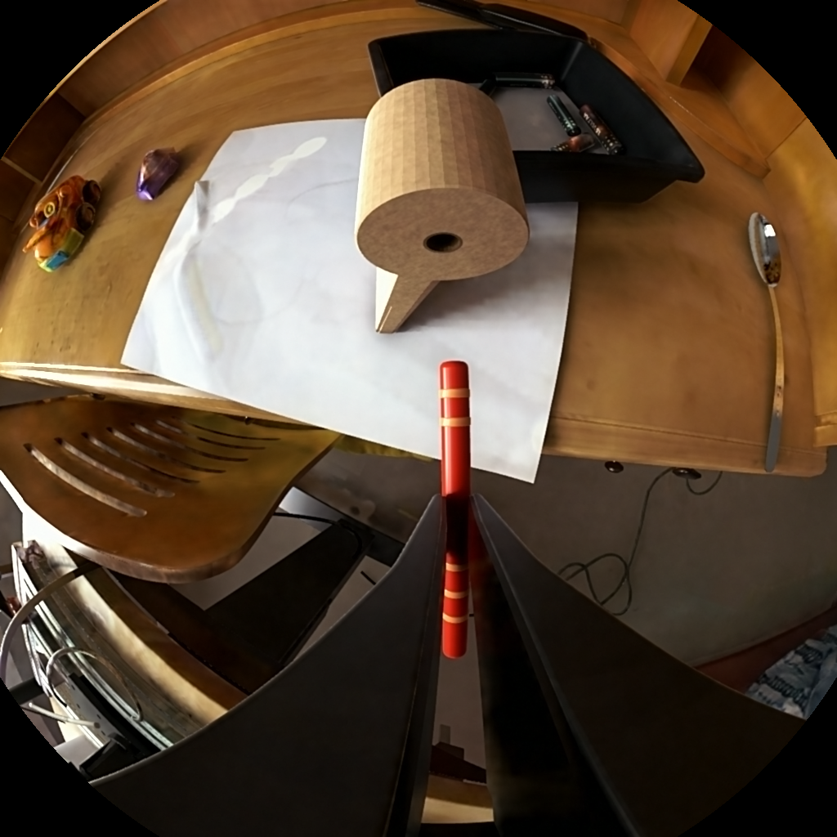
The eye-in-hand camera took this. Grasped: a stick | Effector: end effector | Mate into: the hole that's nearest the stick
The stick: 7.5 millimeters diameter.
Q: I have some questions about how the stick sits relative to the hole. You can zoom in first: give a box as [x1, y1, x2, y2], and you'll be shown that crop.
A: [340, 180, 700, 540]
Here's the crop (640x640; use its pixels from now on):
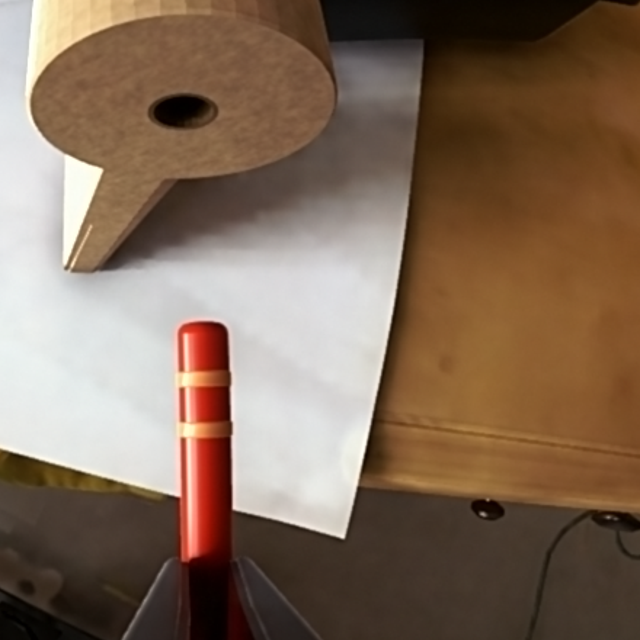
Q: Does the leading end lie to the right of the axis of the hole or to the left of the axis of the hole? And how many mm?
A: right, 1.4 mm
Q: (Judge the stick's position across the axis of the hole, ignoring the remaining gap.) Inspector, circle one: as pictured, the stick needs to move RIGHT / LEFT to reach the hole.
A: Left
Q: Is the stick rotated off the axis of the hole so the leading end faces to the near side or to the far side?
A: near side
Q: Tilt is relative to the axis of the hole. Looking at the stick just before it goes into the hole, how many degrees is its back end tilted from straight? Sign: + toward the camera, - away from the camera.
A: -6°
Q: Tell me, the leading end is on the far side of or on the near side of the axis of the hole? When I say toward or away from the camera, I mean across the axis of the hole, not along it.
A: far side
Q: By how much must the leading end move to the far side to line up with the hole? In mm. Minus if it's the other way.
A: -2.3
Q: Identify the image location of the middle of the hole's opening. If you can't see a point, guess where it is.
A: [183, 112]
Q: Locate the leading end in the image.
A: [202, 322]
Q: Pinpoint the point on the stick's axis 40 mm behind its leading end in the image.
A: [207, 604]
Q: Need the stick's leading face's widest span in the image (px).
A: 52 px
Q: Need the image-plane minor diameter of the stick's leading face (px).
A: 7 px
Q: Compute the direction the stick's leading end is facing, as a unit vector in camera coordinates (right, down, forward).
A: [-0.03, -1.00, -0.04]
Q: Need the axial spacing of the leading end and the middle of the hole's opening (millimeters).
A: 32.7 mm
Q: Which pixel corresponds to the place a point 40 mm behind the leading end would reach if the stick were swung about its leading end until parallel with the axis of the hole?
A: [207, 612]
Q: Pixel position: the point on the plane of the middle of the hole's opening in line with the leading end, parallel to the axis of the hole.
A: [192, 120]
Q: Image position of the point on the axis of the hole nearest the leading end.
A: [192, 319]
